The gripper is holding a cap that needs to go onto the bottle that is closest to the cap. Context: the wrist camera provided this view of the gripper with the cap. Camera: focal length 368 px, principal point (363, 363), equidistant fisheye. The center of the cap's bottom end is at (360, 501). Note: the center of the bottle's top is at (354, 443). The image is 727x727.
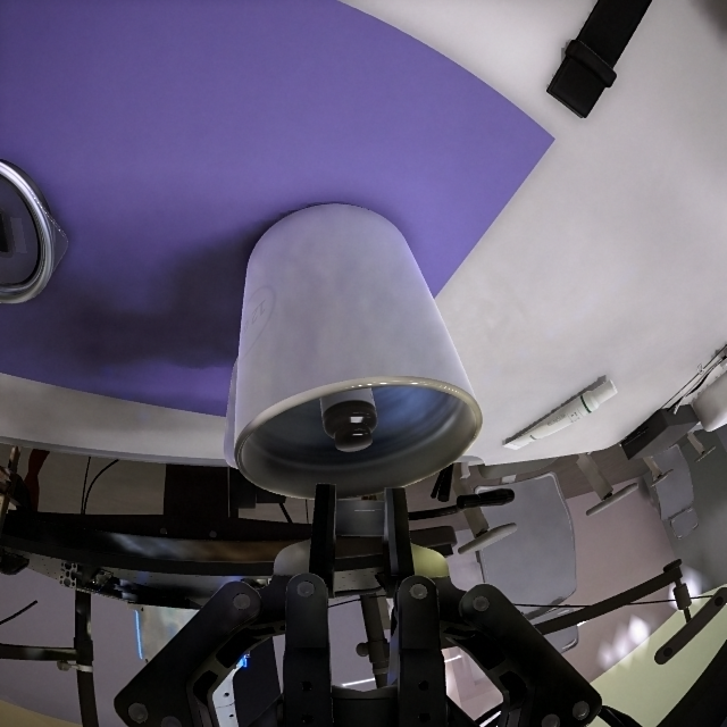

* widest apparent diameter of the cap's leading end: 55 px
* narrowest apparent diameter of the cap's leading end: 4 px
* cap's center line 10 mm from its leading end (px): (360, 526)
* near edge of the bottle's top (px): (352, 434)
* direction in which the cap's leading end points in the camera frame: [0.02, -0.90, 0.43]
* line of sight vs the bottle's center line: 63°
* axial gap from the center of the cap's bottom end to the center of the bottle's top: 26 mm
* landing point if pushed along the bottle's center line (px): (350, 443)
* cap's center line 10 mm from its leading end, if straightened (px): (364, 525)
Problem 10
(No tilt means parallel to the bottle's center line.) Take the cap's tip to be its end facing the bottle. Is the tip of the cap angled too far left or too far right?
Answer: Too far right
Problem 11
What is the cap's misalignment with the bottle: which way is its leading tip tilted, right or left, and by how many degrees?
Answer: Right, 11 degrees
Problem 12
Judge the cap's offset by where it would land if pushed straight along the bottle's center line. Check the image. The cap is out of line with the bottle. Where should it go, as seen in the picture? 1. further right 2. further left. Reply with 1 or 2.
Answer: 1
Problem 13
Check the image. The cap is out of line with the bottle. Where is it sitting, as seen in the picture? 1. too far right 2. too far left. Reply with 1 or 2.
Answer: 2
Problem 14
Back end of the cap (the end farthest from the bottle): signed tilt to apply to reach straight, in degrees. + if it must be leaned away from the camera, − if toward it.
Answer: -14°
